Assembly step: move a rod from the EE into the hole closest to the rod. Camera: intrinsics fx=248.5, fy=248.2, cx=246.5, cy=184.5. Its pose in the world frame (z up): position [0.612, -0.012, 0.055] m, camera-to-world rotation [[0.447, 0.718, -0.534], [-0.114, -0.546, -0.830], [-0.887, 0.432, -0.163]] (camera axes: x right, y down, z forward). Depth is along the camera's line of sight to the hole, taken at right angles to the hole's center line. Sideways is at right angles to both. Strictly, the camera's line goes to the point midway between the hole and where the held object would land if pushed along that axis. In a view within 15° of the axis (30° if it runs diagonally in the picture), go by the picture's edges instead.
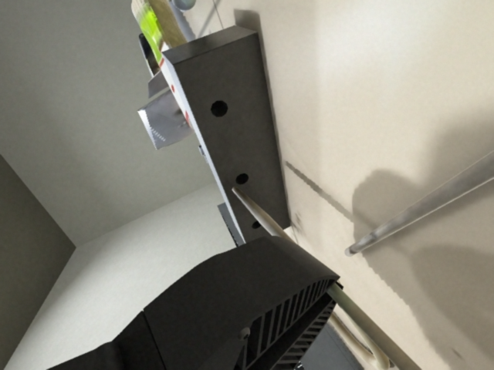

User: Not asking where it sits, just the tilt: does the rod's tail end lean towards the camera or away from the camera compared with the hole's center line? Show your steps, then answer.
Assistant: If it were straight, the rod would be seen about 43° from end-on
It's seen about 39° from end-on
Its tail end leans 43 - 39 = 4° towards the camera, so its leading end points away from the camera
Answer: Towards

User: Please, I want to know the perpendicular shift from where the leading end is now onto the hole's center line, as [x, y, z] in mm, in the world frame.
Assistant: [-0.4, 1.7, -7.4]

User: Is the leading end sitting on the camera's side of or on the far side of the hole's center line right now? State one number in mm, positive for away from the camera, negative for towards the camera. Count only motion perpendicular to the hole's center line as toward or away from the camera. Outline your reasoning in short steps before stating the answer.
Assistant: Leading end at (234, 188), hole at (242, 179)
Gap along the axis ≈ 3.6 mm
Pushed straight in, it lands at (232, 185)
Its miss has a component of 0.3 px away from the camera
Scale that way ≈ 1.11 px/mm
Offset = 0.3 / 1.11 = 0.3 mm
Answer: 0.3

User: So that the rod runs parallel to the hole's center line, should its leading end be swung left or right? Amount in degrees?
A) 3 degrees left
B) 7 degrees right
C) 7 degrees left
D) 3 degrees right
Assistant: B

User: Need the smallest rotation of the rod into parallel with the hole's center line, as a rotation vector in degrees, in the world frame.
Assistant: [1, -6, -6]

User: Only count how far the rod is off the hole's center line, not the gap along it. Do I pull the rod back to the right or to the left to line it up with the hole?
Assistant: right

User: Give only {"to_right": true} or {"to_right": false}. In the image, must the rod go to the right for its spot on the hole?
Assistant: {"to_right": true}
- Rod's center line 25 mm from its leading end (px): (253, 208)
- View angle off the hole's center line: 43 degrees
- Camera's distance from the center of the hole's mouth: 16.5 cm
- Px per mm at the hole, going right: 1.5
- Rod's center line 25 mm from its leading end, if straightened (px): (250, 213)
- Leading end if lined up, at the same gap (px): (244, 182)
